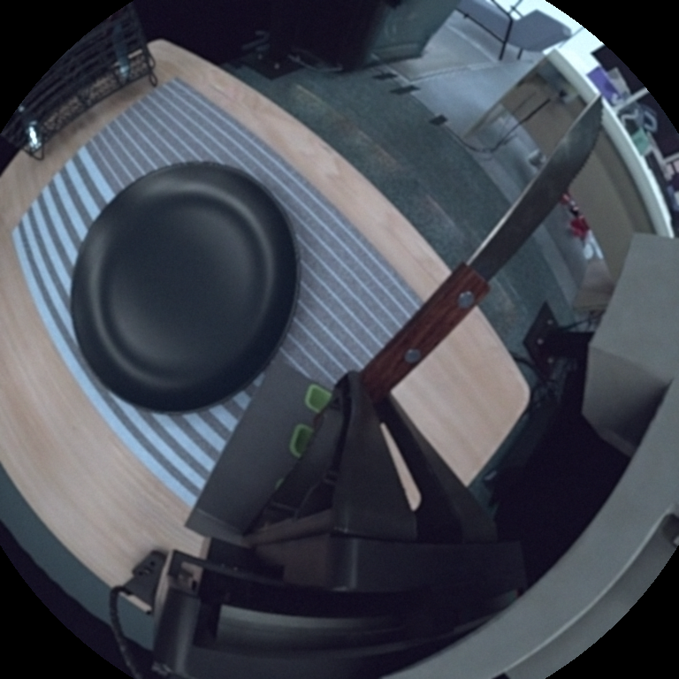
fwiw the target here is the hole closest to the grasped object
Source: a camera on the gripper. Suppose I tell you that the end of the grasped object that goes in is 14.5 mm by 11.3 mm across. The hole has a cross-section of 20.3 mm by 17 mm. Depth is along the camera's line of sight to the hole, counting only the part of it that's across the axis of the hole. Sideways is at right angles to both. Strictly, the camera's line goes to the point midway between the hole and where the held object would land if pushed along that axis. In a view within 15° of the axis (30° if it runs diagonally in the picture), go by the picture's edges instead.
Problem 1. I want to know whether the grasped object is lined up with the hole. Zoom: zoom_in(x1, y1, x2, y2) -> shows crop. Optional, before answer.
zoom_in(230, 350, 400, 520)
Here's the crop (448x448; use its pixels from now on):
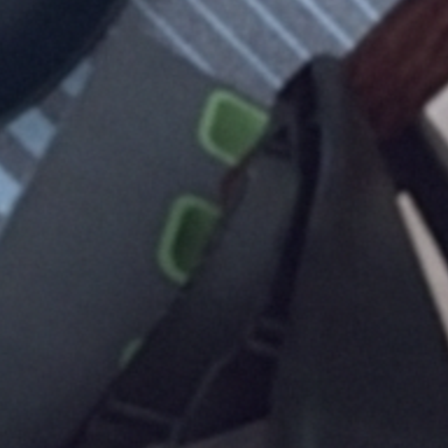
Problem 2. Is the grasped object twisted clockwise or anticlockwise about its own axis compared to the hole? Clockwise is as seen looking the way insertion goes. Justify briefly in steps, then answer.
Across its leading end, its midline runs from [216, 199] to [280, 219]
Matched to the hole, that would run from [217, 192] to [279, 226]
So it's rolled about 13° anticlockwise
Answer: Anticlockwise
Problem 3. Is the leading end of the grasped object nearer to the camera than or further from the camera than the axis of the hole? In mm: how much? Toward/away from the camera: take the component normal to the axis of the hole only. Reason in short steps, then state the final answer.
Leading end at [248, 209], hole at [223, 255]
Gap along the axis ≈ 6.5 mm
Pushed straight in, it lands at [231, 227]
Its miss has a component of 26.1 px further from the camera
Scale that way ≈ 3.71 px/mm
Offset = 26.1 / 3.71 = 7.0 mm
Answer: Further, 7.0 mm
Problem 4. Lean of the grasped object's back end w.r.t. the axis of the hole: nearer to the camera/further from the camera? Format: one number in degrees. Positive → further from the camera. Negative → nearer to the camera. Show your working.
Leading end at [248, 209]
50 mm back along its center line: [418, 49]
If it were straight, that would be at [417, 33]
The difference has a component of 10.0 px nearer to the camera
At about 2.71 px/mm, that's 10.0 / 2.71 = 3.7 mm
Its back end leans asin(3.7 / 50) = 4° that way, so its leading end points further from the camera
Answer: -4
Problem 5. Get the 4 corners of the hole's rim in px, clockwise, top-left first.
[186, 198], [274, 245], [262, 313], [165, 265]
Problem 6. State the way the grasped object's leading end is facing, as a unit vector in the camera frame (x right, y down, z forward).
[-0.54, 0.67, 0.52]
